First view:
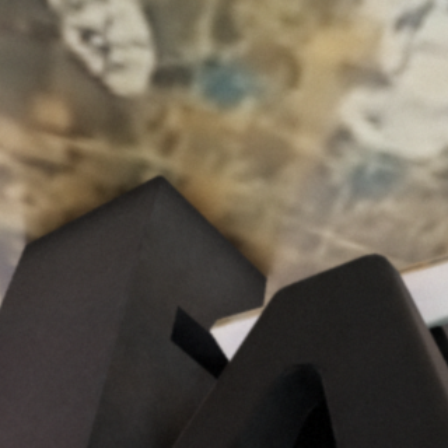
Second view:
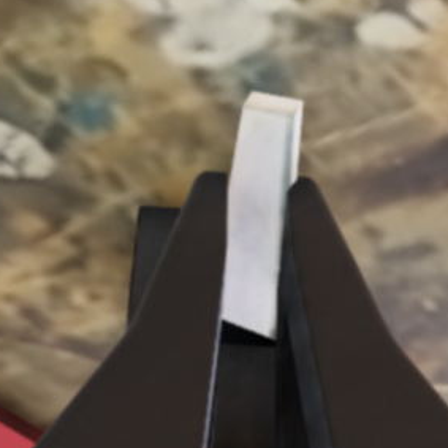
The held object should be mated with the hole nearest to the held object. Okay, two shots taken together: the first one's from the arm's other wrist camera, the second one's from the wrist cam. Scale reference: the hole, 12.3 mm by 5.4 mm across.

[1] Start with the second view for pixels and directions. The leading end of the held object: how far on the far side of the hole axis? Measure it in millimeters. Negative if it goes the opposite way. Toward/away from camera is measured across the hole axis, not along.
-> -2.3

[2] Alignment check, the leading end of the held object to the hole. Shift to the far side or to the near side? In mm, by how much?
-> 2.3 mm to the far side

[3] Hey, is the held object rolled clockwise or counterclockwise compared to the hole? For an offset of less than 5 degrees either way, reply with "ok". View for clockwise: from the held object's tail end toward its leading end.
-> Clockwise

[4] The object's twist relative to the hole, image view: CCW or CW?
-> CW

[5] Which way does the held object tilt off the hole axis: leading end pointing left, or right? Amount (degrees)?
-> 1 degree left

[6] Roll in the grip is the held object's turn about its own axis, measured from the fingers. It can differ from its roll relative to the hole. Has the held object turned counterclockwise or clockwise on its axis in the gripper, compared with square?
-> Clockwise

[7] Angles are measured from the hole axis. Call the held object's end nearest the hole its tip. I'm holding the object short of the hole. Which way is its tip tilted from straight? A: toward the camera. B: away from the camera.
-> B

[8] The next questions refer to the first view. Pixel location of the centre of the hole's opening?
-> (205, 349)

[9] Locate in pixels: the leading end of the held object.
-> (232, 356)

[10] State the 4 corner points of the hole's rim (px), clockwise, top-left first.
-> (177, 305), (237, 358), (232, 392), (170, 339)

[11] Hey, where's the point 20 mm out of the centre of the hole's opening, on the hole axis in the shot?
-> (338, 298)

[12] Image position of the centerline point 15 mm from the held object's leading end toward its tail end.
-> (336, 323)

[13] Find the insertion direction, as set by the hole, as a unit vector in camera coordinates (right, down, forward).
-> [-0.79, 0.38, 0.48]

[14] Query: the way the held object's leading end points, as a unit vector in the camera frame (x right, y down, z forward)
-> [-0.80, 0.34, 0.50]

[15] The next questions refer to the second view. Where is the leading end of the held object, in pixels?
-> (245, 320)

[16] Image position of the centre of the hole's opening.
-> (239, 327)

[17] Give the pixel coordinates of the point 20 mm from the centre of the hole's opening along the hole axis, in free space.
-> (249, 216)

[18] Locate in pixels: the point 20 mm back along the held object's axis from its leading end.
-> (258, 210)

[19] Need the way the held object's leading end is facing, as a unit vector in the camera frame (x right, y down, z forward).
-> [-0.06, 0.78, 0.62]

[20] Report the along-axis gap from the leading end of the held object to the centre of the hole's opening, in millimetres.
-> 4.3

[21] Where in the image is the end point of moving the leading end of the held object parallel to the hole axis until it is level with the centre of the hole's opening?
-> (243, 342)

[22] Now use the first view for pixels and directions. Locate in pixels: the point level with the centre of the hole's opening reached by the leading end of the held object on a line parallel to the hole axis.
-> (205, 366)

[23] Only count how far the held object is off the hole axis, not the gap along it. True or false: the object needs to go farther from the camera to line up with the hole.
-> True
